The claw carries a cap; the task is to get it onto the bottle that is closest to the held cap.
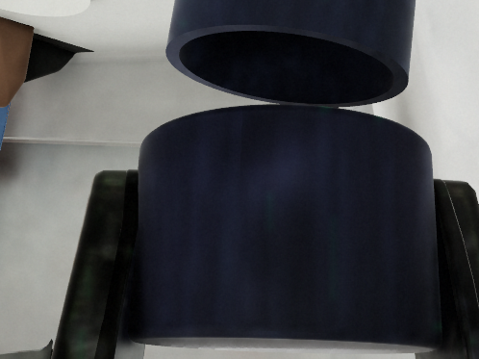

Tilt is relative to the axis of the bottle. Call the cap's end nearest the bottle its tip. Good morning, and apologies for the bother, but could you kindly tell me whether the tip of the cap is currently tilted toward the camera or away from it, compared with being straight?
Away

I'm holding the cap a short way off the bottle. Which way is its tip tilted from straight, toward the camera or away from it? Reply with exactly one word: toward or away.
away

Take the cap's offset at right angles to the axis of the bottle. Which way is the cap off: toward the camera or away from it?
Away from the camera, 1.0 mm.

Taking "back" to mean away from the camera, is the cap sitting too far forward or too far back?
too far back

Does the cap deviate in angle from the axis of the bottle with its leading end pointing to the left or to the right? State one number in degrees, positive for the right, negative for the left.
-6

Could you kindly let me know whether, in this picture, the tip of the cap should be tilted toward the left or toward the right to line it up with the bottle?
The tip should be tilted toward the right.

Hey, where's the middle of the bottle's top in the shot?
[285, 72]

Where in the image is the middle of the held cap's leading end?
[284, 153]

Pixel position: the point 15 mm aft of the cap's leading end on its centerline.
[282, 255]

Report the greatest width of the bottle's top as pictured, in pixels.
243

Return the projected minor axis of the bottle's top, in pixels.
77

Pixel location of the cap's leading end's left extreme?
[141, 149]

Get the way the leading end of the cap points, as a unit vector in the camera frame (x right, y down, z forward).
[0.03, -0.94, 0.33]

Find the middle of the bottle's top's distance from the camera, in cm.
10.8 cm

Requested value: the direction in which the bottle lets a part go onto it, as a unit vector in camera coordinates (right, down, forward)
[0.14, -0.96, 0.23]

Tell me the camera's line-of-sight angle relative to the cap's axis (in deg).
72

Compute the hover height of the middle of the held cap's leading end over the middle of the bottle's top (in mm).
12.3

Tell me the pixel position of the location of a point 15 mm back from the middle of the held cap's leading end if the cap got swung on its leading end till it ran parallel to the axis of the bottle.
[270, 255]

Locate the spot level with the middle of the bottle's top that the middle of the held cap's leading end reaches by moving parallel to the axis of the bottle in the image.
[294, 75]
